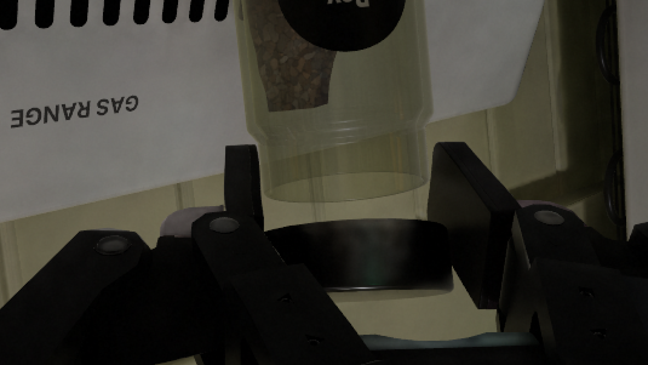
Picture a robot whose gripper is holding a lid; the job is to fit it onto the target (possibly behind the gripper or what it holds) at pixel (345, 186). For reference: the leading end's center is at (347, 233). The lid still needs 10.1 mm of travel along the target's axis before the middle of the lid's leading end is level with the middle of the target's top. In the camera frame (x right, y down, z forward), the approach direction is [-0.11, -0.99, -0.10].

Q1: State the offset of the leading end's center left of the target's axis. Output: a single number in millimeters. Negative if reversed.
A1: 0.4

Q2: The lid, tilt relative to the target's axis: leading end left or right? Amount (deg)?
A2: right, 1°

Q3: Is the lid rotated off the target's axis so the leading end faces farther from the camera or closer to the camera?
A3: farther

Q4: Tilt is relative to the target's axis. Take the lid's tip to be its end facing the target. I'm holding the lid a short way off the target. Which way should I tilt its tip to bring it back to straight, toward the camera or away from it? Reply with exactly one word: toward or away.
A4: toward
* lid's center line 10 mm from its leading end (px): (351, 278)
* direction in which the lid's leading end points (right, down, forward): [-0.04, -0.96, 0.27]
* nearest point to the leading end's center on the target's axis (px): (349, 229)
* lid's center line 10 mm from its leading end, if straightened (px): (351, 276)
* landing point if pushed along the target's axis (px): (343, 190)
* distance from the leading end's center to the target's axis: 4.5 mm
